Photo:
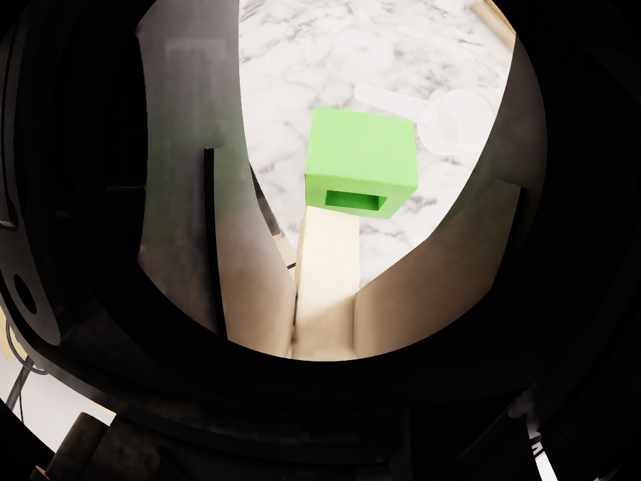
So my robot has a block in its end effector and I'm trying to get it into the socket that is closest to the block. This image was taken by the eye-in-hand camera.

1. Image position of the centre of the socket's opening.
(354, 201)
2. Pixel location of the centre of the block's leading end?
(329, 218)
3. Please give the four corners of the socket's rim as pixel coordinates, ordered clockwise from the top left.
(326, 189), (388, 197), (378, 211), (324, 205)
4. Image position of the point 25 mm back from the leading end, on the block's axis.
(326, 267)
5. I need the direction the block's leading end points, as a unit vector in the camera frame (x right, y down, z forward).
[0.06, -0.89, 0.45]
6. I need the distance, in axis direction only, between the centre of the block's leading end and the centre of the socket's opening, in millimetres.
11.6
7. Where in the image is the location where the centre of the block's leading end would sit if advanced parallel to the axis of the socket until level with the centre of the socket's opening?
(331, 196)
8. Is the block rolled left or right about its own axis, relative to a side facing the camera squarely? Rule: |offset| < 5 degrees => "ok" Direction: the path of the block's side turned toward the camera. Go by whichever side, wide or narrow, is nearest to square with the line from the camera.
Right
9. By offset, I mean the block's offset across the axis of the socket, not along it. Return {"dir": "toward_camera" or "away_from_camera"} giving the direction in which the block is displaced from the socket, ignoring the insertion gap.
{"dir": "toward_camera"}
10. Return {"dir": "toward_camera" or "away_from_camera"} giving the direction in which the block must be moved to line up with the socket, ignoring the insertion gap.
{"dir": "away_from_camera"}
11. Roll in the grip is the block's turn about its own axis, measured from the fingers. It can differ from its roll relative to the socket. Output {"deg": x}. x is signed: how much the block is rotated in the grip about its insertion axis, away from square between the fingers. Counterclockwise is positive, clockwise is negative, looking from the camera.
{"deg": -12}
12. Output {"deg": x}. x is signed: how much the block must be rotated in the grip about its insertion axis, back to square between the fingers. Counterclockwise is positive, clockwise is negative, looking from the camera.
{"deg": 12}
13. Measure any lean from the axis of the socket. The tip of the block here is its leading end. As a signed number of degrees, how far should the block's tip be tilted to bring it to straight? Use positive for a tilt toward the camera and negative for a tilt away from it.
+12°
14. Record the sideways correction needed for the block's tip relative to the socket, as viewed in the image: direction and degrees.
Right, 2°
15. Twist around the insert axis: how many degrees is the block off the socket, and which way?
12°, clockwise
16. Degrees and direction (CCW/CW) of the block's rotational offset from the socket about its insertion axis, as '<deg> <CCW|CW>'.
12 CW
